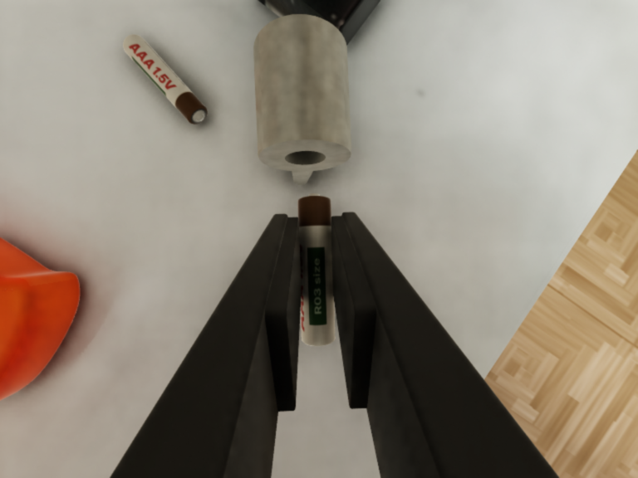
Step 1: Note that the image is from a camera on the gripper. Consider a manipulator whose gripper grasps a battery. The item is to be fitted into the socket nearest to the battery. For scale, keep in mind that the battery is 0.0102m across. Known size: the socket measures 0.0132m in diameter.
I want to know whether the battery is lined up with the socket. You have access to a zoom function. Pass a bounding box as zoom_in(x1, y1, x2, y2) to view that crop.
zoom_in(170, 110, 430, 370)
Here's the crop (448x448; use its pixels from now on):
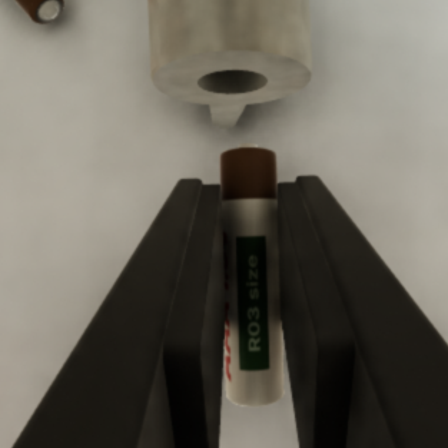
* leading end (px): (247, 145)
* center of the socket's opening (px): (232, 82)
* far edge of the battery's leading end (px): (247, 150)
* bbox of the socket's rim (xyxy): [197, 69, 267, 93]
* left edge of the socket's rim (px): (197, 84)
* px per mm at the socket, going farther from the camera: 1.8
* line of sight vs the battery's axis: 78.2 degrees
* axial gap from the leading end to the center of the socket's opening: 12.8 mm
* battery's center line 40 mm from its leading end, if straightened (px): (257, 370)
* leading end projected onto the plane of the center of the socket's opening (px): (244, 73)
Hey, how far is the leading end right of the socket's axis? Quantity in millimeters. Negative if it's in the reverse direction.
2.2
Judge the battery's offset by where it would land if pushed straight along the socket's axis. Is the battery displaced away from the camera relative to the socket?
No
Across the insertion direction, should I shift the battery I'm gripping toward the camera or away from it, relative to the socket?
I should shift it away from the camera.
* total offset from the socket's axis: 5.1 mm
